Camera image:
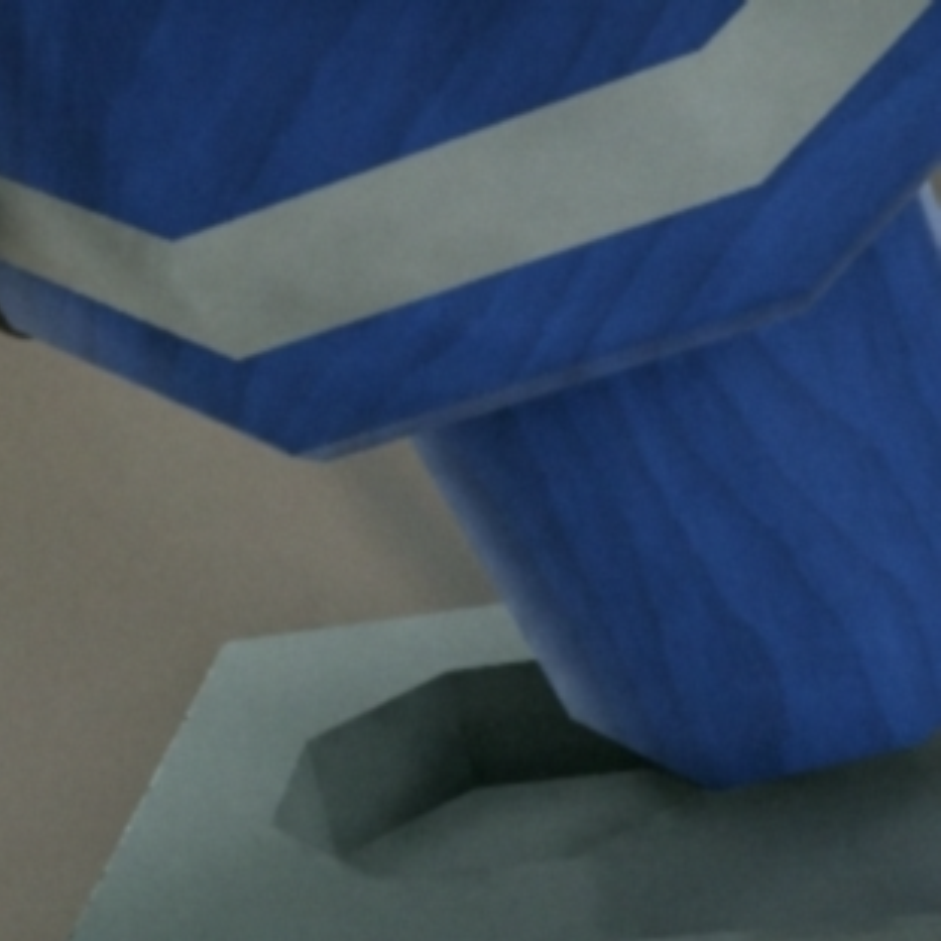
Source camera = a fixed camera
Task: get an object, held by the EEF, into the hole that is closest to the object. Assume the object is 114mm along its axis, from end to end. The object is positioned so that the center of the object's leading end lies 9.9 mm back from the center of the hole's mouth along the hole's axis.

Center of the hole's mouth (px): (505, 756)
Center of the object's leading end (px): (795, 588)
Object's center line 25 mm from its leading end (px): (684, 350)
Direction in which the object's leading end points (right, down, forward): [0.49, 0.60, 0.63]
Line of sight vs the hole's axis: 64°
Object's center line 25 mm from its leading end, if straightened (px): (737, 259)

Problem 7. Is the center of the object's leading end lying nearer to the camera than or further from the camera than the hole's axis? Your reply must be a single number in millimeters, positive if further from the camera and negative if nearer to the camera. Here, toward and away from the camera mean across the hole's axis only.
-2.2

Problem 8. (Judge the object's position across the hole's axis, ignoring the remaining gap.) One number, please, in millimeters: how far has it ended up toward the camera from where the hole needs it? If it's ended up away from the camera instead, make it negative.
+2.2 mm

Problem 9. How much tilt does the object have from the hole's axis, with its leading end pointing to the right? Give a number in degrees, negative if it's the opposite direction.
11

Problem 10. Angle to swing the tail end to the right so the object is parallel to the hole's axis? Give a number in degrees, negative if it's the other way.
11

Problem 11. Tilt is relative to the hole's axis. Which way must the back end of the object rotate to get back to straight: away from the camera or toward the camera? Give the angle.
Away from the camera, 23°

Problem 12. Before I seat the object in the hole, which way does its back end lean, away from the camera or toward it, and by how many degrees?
Toward the camera, by 23 degrees.
